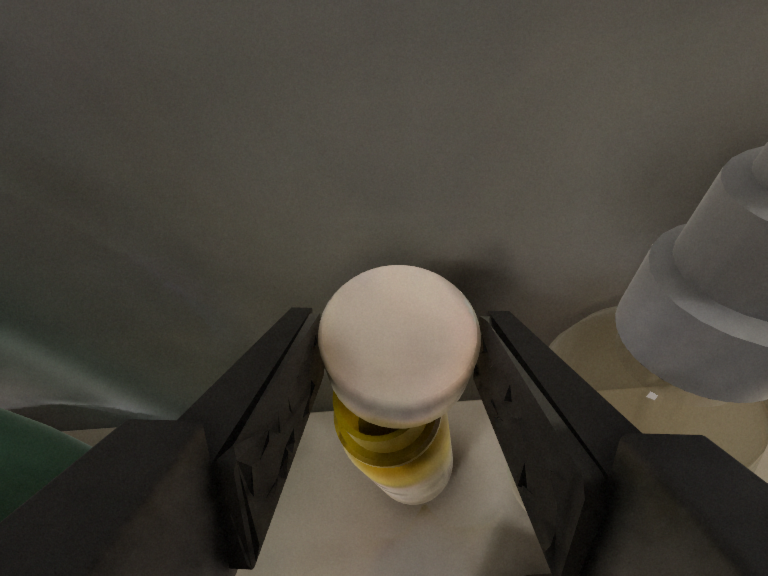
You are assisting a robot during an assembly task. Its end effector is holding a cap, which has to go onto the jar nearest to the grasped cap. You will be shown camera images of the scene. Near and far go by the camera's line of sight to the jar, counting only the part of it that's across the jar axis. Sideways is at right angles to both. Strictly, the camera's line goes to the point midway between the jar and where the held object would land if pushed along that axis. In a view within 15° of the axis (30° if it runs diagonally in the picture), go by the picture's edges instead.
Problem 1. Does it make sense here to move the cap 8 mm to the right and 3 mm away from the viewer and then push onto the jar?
Not yet. That move goes the wrong way. Swing the cap's back end 8° to the left and 8° away from the viewer, pivoting on its leading end. Move the cap 8 mm to the left and 3 mm away from the viewer. Then guide it straight on.
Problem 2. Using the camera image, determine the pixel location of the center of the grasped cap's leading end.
(397, 355)
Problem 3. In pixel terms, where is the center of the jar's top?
(378, 390)
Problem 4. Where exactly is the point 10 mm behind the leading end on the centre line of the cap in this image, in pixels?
(398, 333)
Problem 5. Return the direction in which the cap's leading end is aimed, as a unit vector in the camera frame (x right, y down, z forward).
[0.02, 0.59, 0.81]
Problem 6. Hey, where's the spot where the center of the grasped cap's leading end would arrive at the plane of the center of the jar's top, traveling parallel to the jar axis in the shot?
(409, 389)
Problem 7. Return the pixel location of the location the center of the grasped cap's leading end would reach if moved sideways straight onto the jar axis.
(362, 357)
